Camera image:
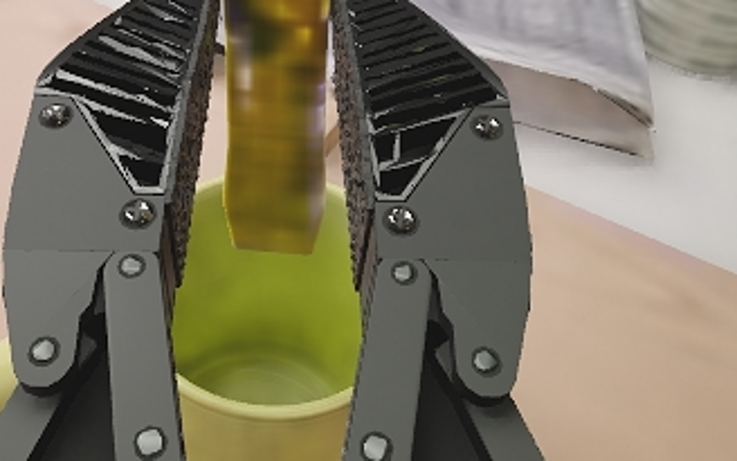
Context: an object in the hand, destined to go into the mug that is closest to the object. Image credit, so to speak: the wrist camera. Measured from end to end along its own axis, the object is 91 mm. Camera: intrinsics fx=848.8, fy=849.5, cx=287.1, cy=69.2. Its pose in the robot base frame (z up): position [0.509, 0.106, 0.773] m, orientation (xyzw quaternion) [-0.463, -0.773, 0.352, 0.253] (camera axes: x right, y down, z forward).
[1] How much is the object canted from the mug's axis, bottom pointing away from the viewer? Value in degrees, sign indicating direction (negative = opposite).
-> -4

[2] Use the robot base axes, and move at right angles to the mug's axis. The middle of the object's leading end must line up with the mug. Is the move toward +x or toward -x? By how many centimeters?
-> 0.81 cm +x

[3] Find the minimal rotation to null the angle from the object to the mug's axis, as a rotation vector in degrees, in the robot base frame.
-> [-4, 2, 0]

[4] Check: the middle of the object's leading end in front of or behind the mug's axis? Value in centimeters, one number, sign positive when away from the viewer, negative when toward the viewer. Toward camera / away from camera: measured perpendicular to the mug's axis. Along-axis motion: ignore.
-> 0.89

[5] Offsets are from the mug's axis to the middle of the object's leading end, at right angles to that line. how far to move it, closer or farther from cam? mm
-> closer, 8.9 mm

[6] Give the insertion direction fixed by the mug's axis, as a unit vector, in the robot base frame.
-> [0.00, 0.00, -1.00]

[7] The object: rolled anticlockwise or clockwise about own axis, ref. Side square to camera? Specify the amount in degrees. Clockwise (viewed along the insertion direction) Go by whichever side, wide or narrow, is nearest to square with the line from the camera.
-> 6° clockwise

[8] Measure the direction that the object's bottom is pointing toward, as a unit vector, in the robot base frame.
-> [0.04, 0.08, -1.00]

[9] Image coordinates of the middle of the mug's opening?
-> (272, 276)

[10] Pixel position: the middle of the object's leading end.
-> (274, 243)

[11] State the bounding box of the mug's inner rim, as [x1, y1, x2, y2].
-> [131, 176, 409, 404]

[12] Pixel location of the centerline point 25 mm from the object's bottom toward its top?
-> (274, 173)

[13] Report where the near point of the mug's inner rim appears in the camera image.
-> (260, 404)

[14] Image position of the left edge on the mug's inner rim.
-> (134, 264)

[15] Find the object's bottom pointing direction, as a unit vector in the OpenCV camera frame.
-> [-0.01, 0.82, 0.57]

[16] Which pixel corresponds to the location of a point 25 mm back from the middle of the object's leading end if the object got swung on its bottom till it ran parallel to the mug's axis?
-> (279, 178)

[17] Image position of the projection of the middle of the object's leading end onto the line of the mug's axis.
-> (272, 270)

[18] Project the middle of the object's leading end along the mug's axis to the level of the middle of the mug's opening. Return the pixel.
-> (273, 249)
